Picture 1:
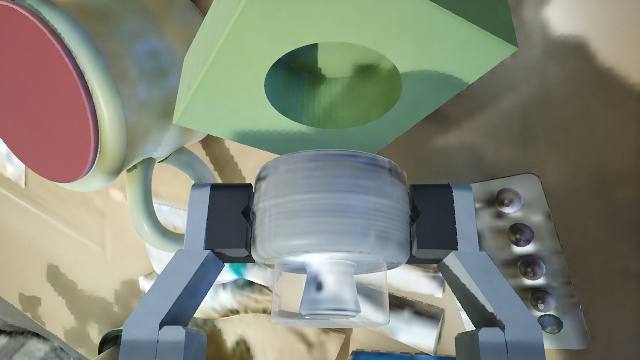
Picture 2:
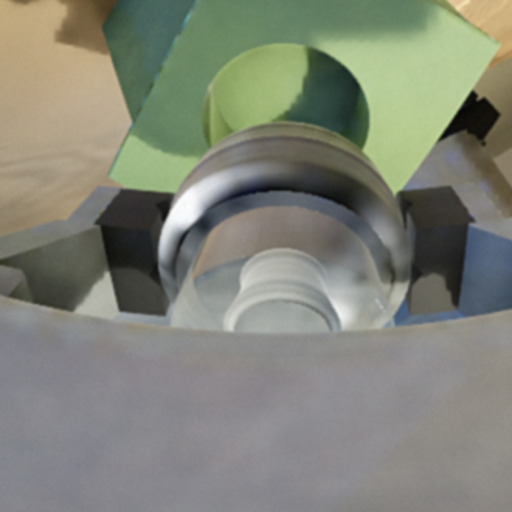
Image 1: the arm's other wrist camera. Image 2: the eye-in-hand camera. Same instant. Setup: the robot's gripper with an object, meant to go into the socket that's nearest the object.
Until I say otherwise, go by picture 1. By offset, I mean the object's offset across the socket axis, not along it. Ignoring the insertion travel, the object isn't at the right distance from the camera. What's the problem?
It's too close to the camera.
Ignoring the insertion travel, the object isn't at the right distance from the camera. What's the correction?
Move it farther from the camera.
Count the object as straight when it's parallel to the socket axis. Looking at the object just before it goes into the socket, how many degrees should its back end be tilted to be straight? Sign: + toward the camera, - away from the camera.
+7°
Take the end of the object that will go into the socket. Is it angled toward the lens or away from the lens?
Toward the lens
